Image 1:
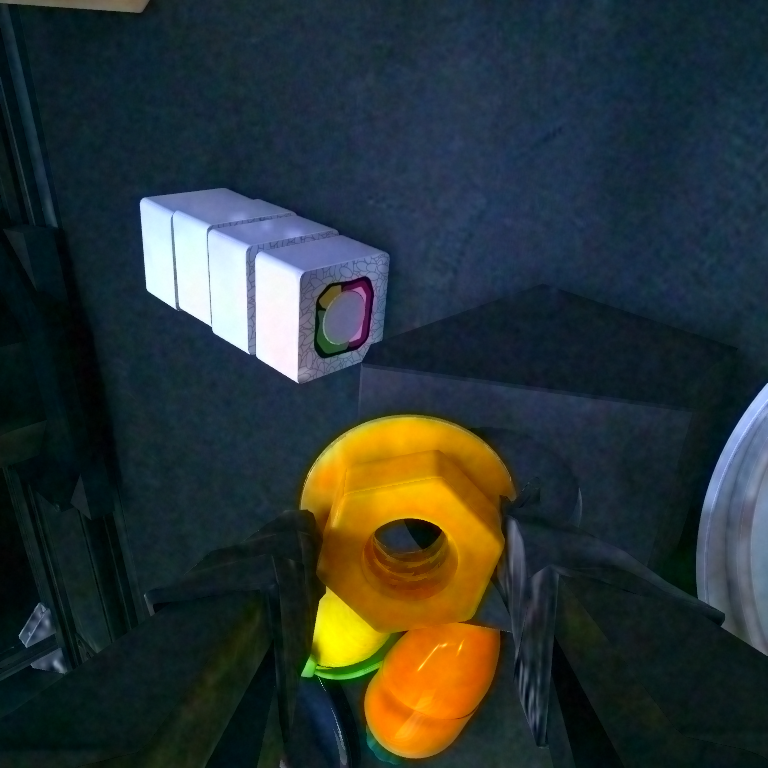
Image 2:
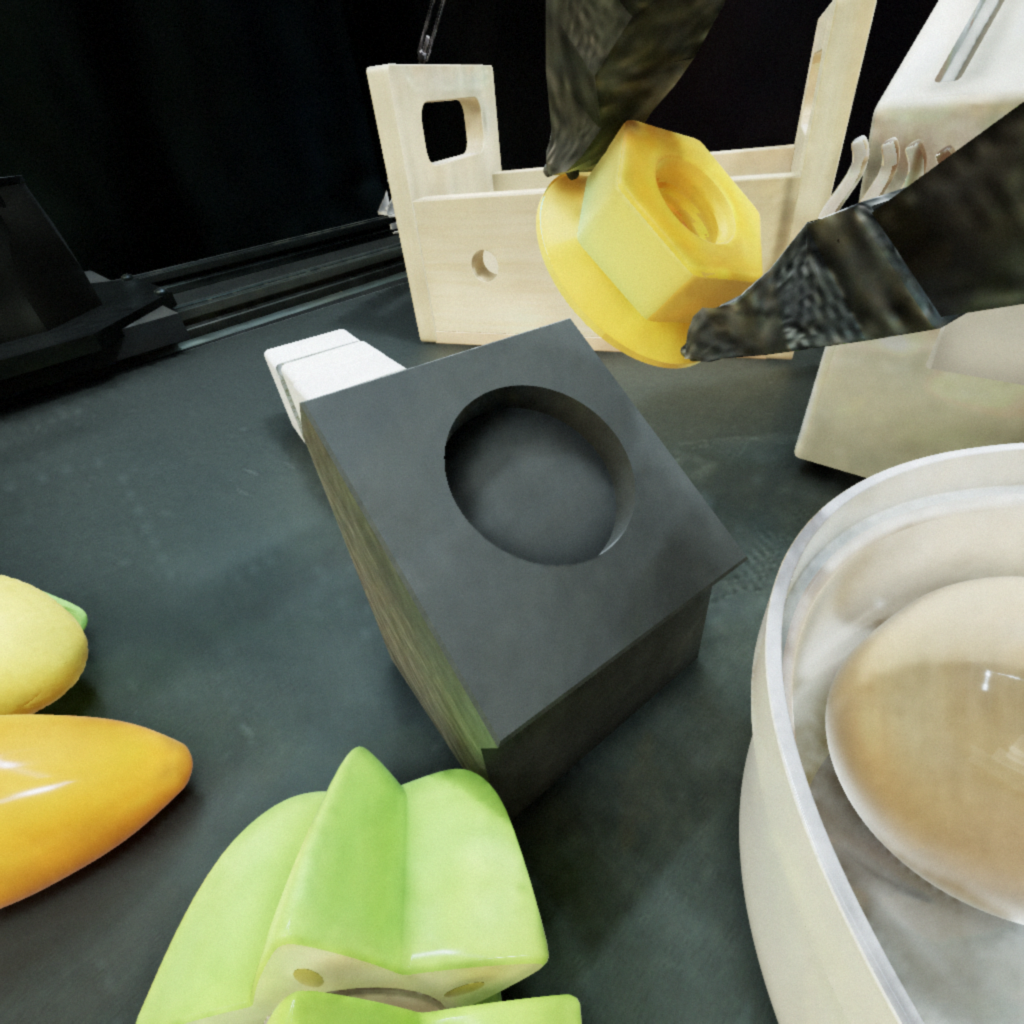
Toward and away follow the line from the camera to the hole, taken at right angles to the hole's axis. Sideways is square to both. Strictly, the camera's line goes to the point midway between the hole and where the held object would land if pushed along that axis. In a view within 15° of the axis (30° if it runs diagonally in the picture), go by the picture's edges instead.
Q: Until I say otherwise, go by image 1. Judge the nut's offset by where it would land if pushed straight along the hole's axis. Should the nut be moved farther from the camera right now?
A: Yes

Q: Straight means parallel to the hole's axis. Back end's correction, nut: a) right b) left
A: b

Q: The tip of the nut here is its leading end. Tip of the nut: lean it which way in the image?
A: Right

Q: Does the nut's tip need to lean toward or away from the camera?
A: It needs to lean toward the camera.

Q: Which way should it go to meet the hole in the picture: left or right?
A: Right

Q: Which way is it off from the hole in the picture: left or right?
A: Left
